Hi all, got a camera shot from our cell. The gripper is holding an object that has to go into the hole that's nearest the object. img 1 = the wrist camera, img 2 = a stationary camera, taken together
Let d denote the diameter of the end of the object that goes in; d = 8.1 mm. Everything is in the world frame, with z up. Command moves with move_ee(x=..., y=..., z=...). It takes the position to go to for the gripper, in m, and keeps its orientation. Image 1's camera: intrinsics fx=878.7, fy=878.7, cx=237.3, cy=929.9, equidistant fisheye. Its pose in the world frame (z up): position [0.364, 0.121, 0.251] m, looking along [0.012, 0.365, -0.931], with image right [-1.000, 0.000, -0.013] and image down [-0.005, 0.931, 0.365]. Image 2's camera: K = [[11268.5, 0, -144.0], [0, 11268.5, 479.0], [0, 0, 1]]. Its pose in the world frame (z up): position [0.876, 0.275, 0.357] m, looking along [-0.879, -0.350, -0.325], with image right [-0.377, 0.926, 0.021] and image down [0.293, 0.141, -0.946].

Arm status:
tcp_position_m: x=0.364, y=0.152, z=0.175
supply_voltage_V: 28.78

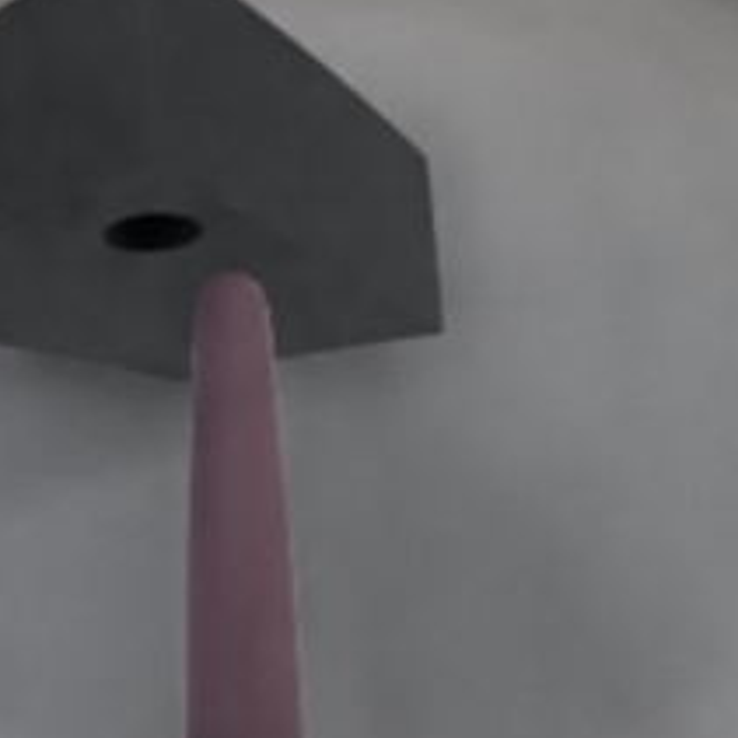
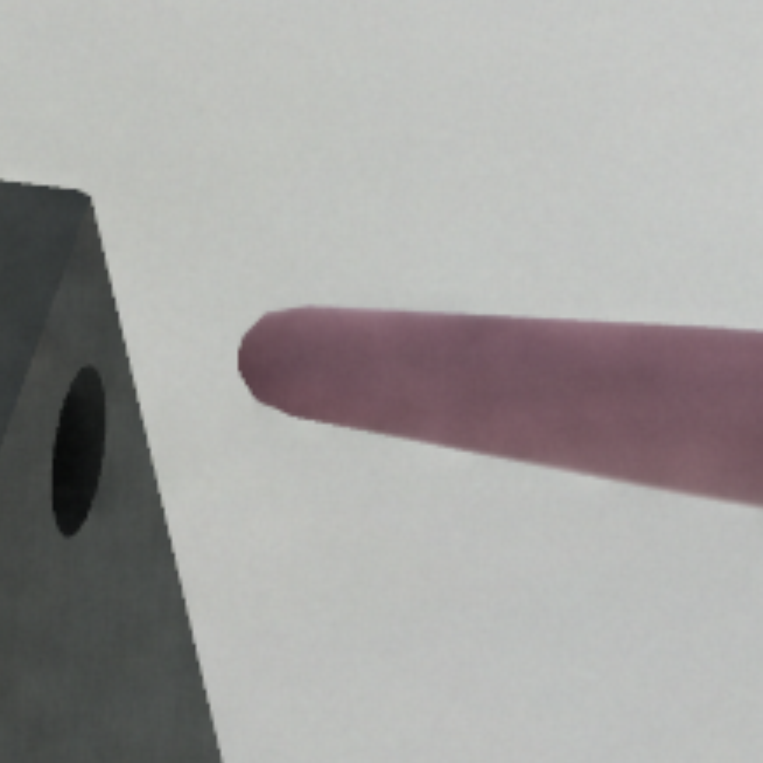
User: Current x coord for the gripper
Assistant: 0.364
